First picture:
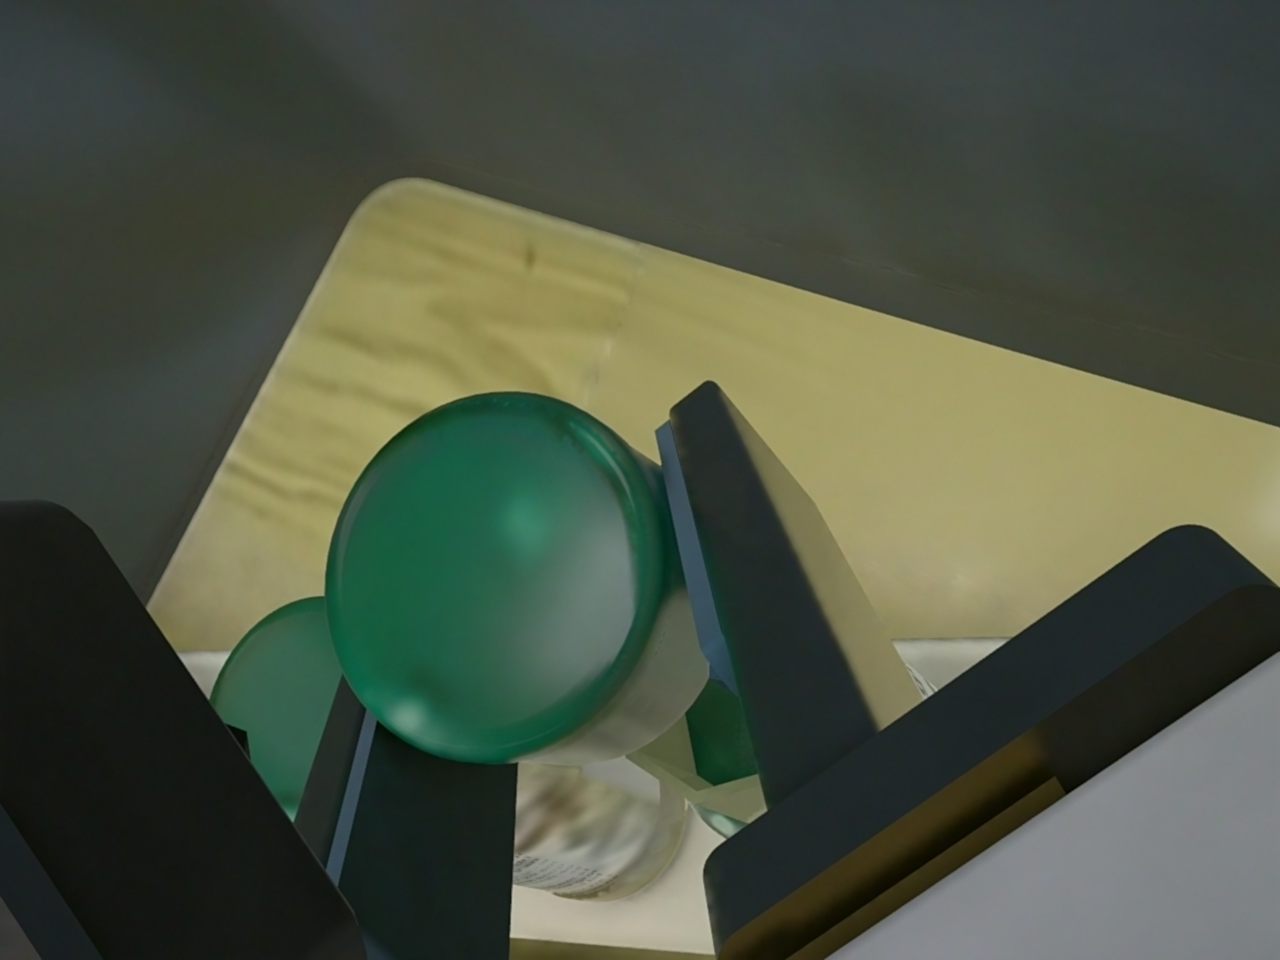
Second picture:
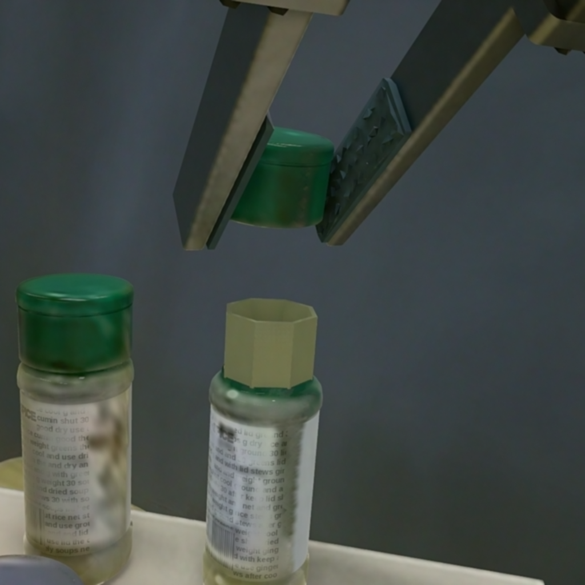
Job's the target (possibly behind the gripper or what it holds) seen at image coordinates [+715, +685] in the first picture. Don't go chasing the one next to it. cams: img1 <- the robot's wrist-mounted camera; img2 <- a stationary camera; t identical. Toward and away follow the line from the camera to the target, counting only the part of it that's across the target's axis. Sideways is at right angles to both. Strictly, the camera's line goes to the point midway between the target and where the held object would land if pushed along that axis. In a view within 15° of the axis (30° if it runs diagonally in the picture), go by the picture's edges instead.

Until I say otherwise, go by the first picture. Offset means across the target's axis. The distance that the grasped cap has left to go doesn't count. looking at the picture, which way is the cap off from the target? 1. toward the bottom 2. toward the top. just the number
2
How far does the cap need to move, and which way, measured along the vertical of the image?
0.7 mm toward the bottom
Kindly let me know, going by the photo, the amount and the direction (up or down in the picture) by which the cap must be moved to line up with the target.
Down, 0.7 mm
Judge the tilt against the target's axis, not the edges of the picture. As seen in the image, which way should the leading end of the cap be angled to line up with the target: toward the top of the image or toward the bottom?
bottom
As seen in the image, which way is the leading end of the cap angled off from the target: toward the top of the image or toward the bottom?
top
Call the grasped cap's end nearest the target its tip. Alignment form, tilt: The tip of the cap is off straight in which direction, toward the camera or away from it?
The tip is off straight by 8° away from the camera.
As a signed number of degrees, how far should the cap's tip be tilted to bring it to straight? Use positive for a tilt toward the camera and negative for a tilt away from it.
+8°
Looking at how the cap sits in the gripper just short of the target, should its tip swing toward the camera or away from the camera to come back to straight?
Its tip should swing 8° toward the camera.
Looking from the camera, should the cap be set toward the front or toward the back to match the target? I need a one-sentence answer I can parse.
It should be set toward the front.
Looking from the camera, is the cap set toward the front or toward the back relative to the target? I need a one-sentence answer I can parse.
It is set toward the back.
